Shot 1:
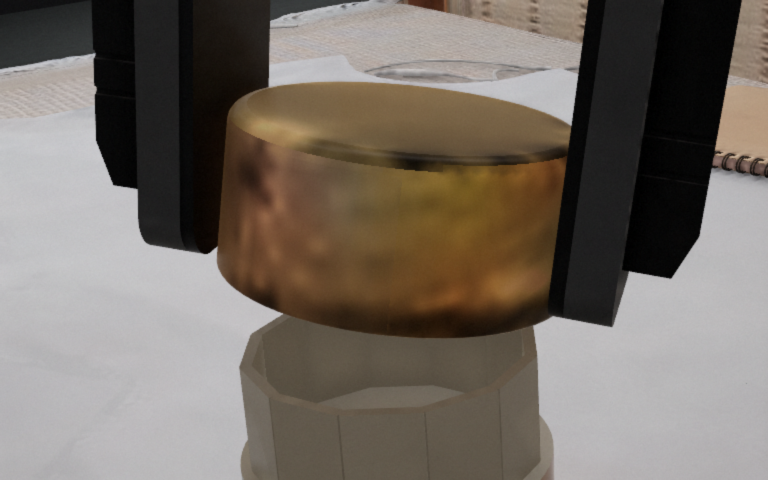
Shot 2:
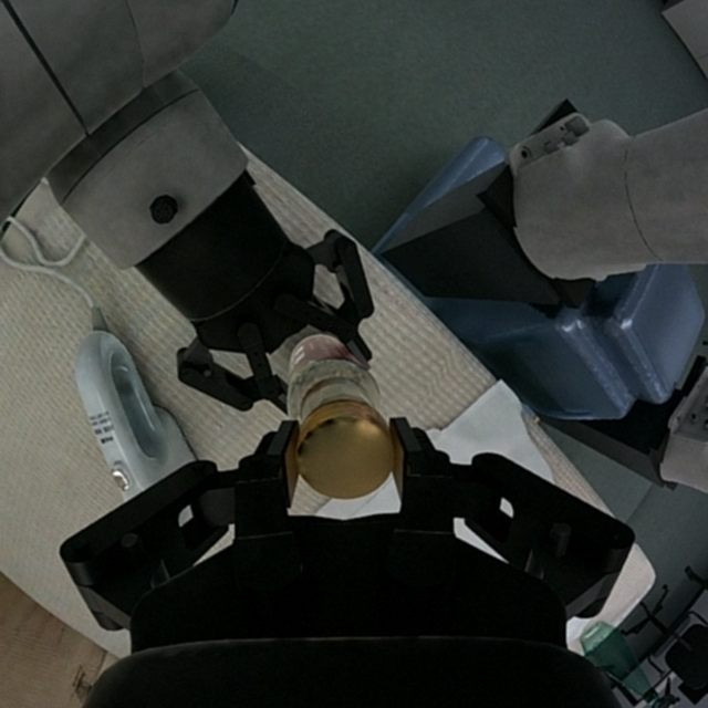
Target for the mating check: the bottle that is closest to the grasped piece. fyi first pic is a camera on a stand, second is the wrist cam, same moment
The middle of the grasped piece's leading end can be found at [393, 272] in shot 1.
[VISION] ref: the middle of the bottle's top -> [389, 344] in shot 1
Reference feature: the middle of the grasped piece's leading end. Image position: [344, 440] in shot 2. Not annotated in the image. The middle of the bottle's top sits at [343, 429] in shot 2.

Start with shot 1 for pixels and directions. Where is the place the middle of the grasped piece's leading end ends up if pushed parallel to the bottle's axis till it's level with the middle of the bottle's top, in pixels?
[397, 336]
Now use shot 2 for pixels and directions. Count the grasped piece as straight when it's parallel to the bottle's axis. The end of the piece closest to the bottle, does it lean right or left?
It leans right.
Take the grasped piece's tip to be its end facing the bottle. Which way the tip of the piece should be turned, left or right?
It should be turned to the left.
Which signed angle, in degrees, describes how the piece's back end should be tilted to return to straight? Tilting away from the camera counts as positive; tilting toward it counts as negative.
-3°
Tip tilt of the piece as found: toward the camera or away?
As found, the tip is tilted 3° toward the camera.
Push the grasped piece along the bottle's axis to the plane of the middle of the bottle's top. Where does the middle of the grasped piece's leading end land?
[342, 433]
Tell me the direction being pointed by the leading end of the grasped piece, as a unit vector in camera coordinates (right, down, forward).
[-0.02, -0.26, 0.96]
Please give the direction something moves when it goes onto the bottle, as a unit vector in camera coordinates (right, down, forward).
[-0.17, -0.16, 0.97]
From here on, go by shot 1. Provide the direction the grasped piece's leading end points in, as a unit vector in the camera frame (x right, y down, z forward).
[-0.09, 0.95, 0.30]
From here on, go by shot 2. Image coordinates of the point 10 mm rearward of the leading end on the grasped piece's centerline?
[344, 451]
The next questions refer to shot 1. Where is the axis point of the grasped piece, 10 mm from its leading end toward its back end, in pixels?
[401, 189]
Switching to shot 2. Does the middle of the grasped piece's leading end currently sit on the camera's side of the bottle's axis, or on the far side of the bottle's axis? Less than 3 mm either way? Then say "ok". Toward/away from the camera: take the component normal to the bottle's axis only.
ok
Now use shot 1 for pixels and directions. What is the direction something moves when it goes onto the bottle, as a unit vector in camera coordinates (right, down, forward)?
[0.07, 0.94, 0.35]
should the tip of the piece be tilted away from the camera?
yes
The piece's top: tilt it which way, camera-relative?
Toward the camera.
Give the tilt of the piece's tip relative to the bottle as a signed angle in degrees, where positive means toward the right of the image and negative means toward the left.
-10°
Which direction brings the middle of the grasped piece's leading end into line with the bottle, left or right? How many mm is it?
1.1 mm left
